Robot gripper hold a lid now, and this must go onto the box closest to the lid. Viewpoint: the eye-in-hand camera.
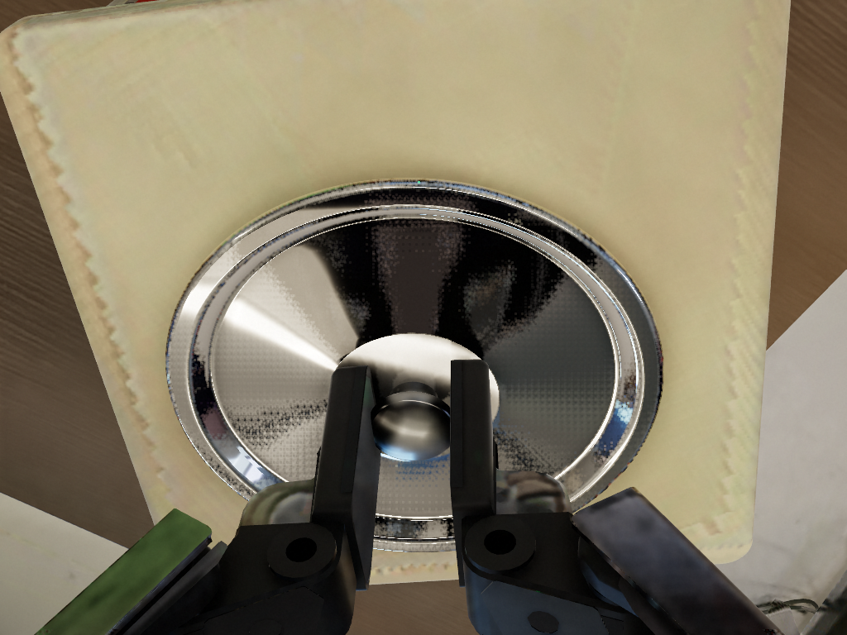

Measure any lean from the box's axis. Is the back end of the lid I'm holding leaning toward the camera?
No.
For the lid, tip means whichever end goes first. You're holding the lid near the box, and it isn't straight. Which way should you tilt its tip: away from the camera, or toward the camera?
away
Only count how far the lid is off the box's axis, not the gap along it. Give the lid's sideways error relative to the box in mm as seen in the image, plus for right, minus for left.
-1 mm
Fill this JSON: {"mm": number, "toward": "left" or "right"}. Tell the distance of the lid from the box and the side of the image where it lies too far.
{"mm": 1, "toward": "left"}
